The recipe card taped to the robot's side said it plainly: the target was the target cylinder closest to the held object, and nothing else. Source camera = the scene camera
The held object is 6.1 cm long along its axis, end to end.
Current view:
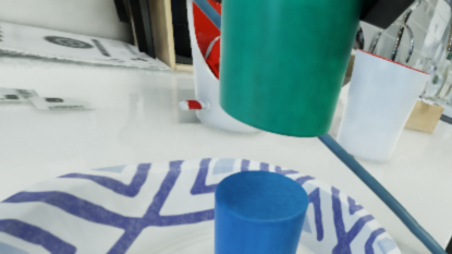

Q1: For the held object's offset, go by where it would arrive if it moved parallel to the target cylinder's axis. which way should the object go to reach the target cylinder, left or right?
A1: left

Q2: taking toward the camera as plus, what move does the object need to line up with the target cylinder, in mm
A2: -2.5 mm

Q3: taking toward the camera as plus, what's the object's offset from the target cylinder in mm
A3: +2.5 mm
